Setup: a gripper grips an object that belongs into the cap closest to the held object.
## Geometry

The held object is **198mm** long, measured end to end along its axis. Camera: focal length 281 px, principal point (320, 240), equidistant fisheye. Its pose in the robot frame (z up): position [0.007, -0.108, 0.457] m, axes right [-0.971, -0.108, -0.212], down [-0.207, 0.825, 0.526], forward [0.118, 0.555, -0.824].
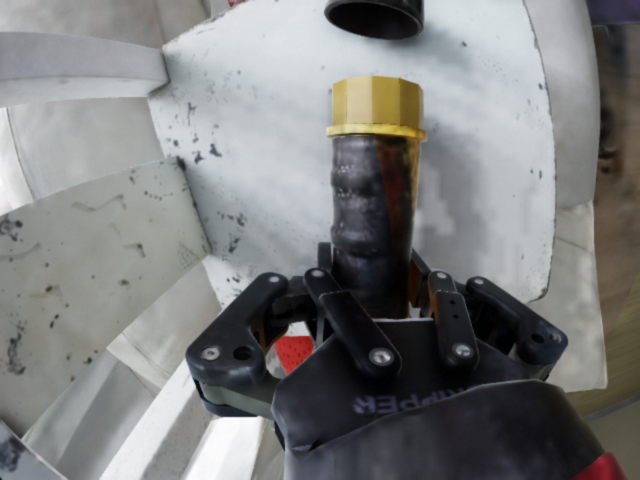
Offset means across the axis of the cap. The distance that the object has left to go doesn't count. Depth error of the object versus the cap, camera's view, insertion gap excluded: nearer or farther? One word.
nearer
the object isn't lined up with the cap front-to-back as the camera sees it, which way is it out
forward, toward the camera
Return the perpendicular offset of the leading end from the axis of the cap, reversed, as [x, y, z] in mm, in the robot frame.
[7.3, 0.5, -2.4]
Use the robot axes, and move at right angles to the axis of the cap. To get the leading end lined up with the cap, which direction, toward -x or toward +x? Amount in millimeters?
+x, 7.3 mm
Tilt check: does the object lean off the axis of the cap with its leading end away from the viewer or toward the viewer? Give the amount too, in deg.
Away, 5 degrees
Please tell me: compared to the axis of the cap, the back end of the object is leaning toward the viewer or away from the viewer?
Toward
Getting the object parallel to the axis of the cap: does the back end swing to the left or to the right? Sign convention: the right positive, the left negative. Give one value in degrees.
-9
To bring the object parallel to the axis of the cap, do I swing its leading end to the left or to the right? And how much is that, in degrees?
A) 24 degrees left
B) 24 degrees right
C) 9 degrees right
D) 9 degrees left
C
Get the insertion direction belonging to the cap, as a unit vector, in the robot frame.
[0.00, -0.98, -0.21]
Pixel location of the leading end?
(377, 88)
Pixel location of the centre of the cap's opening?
(373, 22)
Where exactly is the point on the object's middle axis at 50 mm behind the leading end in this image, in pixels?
(375, 185)
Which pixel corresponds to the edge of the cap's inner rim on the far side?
(372, 37)
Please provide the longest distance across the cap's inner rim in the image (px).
91 px
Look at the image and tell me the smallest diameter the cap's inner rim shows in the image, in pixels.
33 px
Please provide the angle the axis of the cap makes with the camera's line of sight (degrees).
66 degrees
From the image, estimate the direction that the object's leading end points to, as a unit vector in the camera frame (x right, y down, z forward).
[0.01, -0.96, -0.28]
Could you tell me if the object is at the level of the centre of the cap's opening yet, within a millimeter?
No
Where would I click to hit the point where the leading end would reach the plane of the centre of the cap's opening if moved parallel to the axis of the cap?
(387, 22)
